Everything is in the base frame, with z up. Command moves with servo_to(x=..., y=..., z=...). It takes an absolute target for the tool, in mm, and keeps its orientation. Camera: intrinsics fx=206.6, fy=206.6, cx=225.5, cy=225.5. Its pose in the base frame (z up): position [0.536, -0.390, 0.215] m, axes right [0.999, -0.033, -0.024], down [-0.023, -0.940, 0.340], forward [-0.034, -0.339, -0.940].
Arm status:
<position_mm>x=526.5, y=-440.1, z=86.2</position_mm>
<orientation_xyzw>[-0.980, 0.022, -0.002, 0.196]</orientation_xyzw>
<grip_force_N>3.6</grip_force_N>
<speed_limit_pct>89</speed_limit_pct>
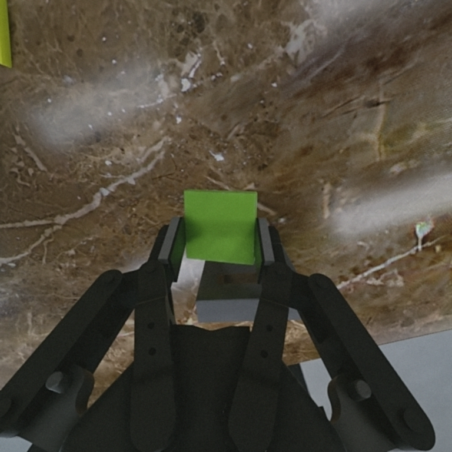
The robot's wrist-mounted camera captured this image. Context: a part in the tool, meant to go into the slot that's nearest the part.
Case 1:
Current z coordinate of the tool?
86.2
